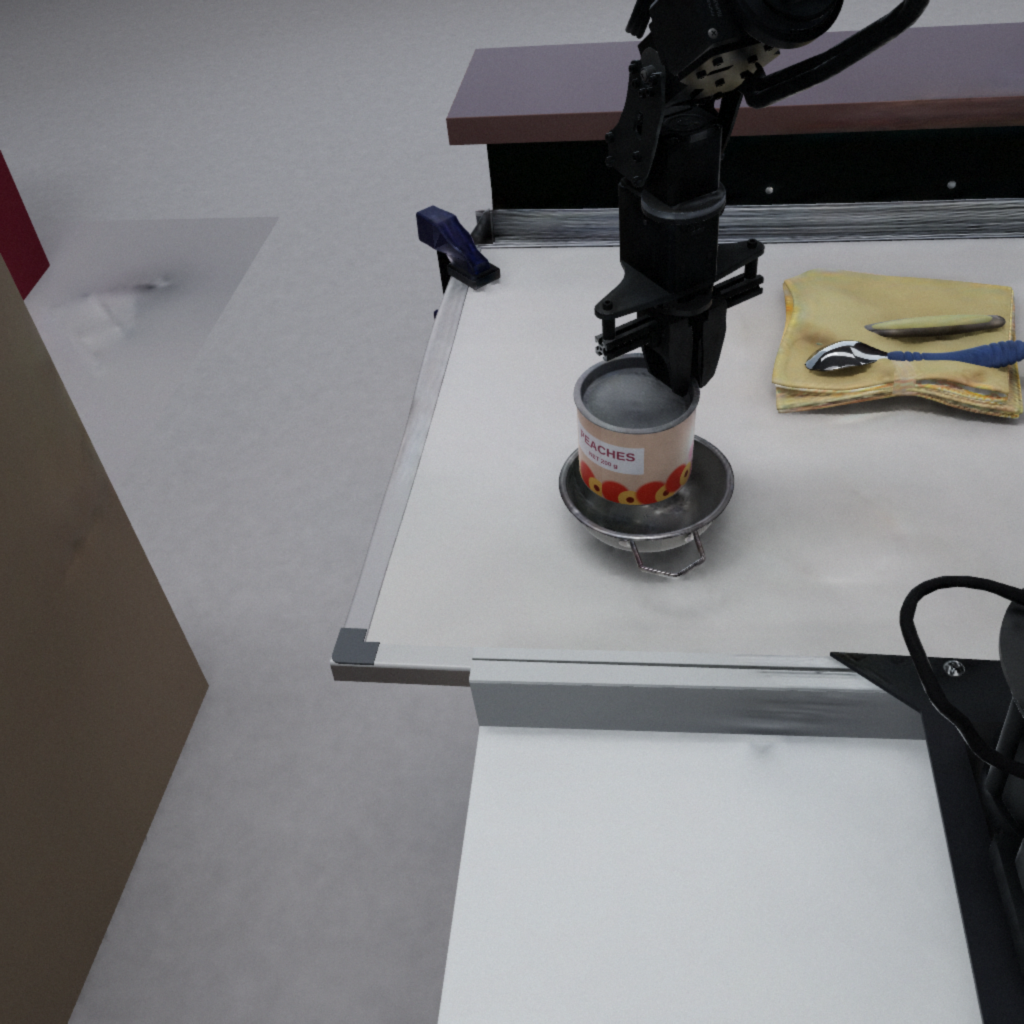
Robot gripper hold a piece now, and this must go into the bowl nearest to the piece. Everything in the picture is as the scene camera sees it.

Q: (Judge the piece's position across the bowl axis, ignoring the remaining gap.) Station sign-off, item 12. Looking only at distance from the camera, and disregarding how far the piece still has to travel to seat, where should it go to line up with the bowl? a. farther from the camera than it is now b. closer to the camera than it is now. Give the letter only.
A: b

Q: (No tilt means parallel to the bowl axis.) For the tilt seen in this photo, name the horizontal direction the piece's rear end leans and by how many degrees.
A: Right, 2°

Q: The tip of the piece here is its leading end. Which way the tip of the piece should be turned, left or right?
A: It should be turned to the right.

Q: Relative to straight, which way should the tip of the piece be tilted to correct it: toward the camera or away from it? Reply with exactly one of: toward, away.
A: toward

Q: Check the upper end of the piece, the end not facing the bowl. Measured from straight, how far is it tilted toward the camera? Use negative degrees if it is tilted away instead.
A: 4°
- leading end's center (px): [635, 466]
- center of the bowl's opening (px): [645, 478]
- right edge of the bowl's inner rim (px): [727, 477]
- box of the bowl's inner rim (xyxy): [567, 428, 725, 533]
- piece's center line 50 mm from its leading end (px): [636, 399]
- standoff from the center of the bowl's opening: 4 mm
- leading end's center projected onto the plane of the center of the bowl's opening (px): [635, 471]
